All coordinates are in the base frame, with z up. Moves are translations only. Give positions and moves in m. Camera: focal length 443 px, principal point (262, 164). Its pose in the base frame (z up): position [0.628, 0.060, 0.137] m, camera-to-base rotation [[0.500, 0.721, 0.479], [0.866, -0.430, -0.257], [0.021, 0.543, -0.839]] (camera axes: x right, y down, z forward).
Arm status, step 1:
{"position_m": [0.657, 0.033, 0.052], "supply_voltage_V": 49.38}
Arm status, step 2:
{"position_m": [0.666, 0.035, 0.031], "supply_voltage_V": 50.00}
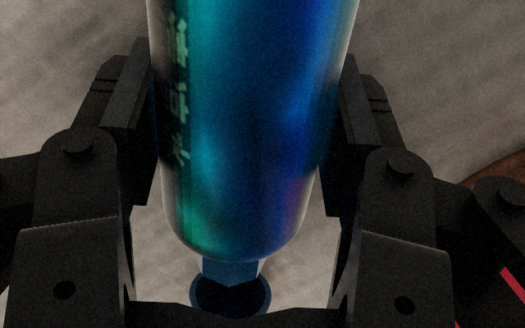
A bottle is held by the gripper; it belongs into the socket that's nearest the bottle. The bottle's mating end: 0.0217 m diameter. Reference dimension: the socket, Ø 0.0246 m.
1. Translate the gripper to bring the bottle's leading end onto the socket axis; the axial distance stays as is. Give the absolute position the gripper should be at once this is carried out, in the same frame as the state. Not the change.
[0.667, 0.036, 0.029]

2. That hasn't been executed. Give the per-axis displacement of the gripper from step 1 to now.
[0.009, 0.002, -0.021]

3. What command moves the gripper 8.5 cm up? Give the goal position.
[0.666, 0.035, 0.116]
